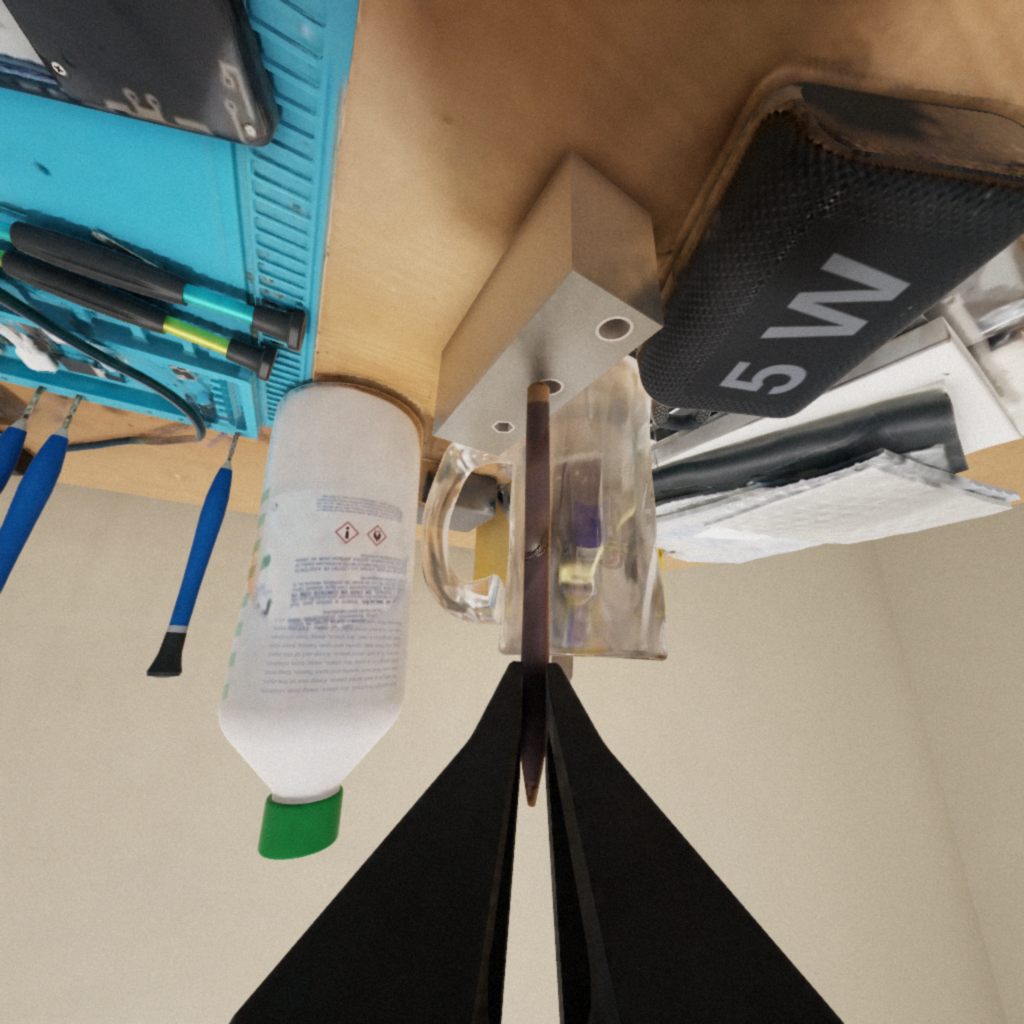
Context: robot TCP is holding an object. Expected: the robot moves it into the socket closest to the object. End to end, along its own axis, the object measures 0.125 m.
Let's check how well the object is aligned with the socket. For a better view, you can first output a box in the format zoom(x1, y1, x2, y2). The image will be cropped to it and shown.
zoom(480, 340, 610, 470)
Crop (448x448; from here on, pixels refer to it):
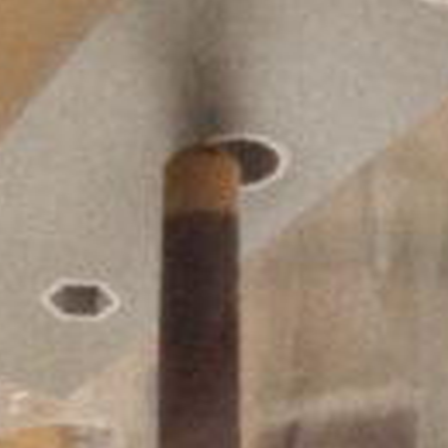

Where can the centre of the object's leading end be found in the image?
x=201, y=160

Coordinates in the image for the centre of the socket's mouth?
x=236, y=162

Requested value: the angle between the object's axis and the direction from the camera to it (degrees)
50°

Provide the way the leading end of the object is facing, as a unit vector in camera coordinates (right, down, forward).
[0.04, -0.92, 0.39]

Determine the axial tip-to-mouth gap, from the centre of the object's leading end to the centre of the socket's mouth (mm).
1.9 mm

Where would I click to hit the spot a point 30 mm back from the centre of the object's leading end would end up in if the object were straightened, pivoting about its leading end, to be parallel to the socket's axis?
x=197, y=420

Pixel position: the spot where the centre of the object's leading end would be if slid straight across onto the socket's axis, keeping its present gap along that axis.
x=236, y=178

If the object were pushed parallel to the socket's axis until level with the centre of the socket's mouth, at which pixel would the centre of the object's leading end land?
x=201, y=144

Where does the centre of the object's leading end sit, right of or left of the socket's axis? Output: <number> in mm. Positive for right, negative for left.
-3.7

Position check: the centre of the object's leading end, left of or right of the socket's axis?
Left

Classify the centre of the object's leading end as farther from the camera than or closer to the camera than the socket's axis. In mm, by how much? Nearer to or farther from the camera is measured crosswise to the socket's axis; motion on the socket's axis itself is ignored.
Closer, 3.1 mm

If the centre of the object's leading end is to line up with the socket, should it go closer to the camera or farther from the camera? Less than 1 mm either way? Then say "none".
Farther

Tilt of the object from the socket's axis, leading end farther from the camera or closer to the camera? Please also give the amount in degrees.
Farther, 3°

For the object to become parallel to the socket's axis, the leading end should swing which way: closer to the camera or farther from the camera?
Closer
